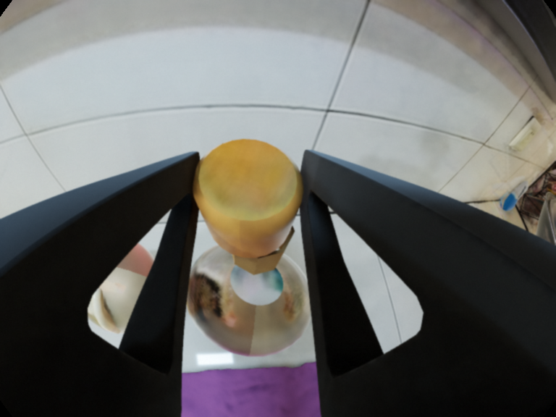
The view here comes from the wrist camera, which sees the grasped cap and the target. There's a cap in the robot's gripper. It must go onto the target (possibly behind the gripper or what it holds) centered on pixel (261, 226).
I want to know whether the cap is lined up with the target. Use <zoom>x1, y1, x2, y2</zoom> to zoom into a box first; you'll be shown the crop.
<zoom>170, 160, 310, 300</zoom>
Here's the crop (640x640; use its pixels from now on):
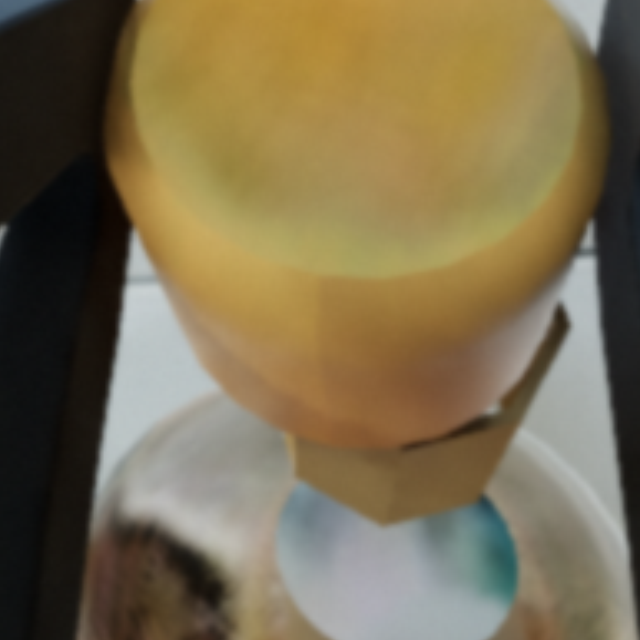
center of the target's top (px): (420, 305)
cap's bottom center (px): (361, 259)
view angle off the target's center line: 28°
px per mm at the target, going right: 10.8
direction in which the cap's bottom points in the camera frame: [-0.15, 0.44, 0.88]
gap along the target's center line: 7.6 mm
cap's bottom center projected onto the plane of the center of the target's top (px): (356, 299)
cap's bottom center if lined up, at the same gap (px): (430, 265)

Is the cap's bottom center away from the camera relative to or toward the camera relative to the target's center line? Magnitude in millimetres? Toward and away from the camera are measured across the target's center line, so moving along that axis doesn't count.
toward, 0.7 mm

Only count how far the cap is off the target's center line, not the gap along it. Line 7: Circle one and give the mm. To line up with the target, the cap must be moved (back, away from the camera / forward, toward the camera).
Back, away from the camera, 0.7 mm

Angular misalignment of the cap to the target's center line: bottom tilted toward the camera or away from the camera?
away

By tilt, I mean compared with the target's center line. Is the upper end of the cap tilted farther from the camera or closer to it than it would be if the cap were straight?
closer

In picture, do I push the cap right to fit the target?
Yes

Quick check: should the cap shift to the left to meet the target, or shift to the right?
It should shift to the right.

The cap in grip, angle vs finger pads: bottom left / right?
left
